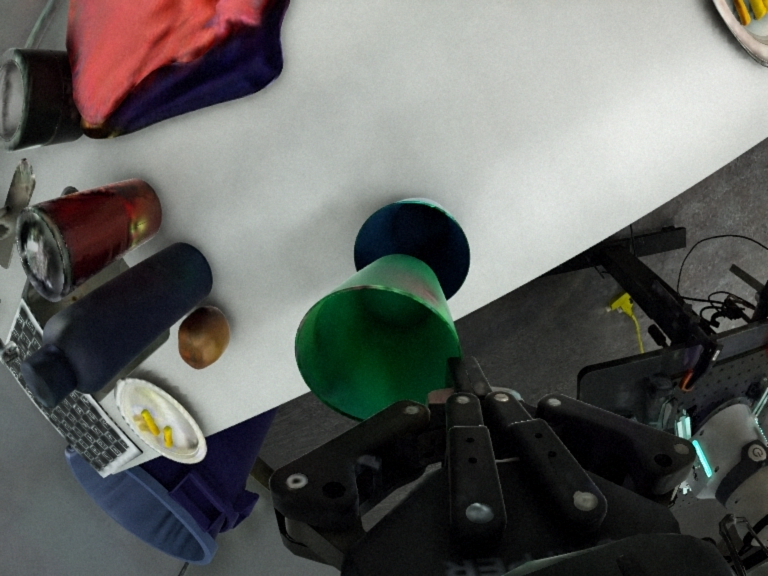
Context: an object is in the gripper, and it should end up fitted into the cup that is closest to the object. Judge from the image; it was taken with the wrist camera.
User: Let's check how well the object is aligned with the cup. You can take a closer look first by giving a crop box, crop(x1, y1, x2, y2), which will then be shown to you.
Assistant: crop(230, 150, 540, 460)
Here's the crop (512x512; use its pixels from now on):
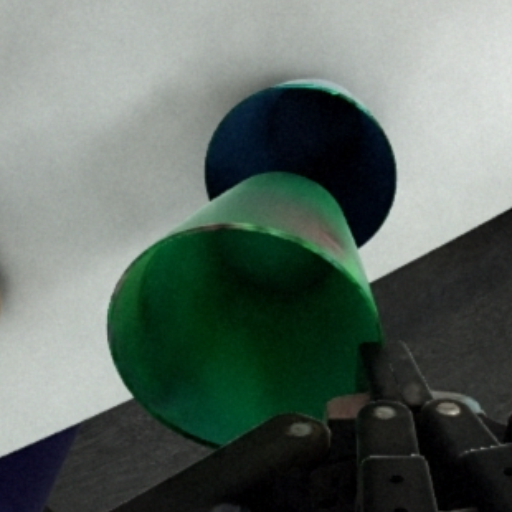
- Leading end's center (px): [280, 235]
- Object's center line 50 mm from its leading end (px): [260, 301]
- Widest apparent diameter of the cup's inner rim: 188 px
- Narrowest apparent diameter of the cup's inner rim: 174 px
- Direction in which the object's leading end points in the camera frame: [0.16, -0.41, 0.90]
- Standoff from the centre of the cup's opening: 20.3 mm
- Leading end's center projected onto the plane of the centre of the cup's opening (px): [286, 214]

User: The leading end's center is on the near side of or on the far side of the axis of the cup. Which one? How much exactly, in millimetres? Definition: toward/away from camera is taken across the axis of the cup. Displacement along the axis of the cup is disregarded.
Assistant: Far side, 16.3 mm

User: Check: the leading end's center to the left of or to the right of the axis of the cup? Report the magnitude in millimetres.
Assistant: Left, 1.5 mm

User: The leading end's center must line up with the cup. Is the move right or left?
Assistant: Right
